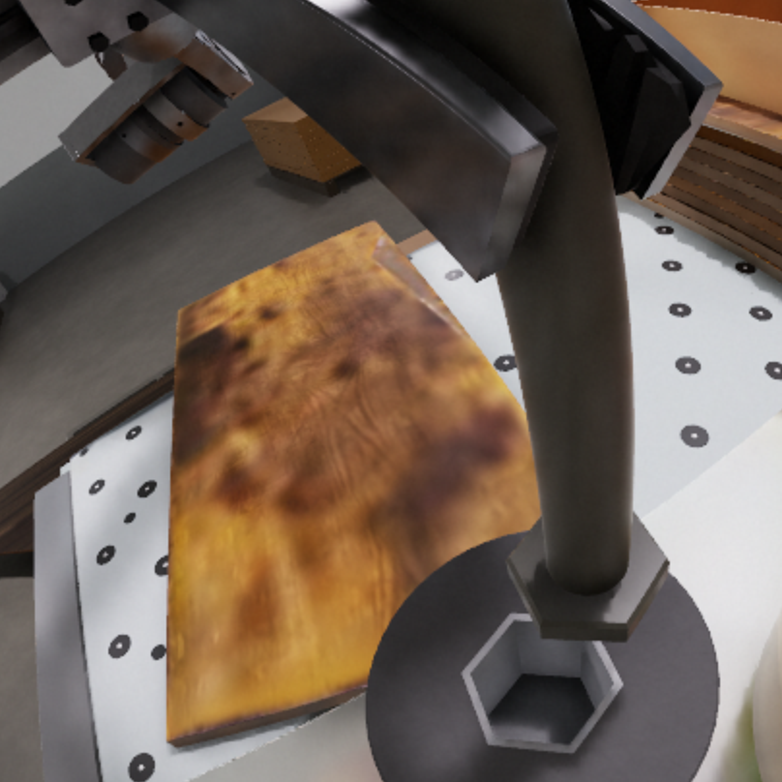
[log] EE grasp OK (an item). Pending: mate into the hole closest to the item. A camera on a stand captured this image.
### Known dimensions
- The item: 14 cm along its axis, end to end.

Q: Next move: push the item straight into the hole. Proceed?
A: No. Shift the item 11 mm left and 10 mm closer to the camera. Then slide it straight in.
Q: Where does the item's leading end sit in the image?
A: (587, 578)
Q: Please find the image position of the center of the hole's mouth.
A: (541, 679)
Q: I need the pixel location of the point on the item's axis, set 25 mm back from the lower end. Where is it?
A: (585, 498)
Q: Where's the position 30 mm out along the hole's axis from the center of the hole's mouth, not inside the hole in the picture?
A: (535, 618)
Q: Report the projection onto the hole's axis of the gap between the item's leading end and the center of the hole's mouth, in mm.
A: 27
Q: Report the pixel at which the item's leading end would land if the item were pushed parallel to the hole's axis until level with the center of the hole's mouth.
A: (585, 637)
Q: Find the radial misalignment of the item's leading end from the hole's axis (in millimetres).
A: 15
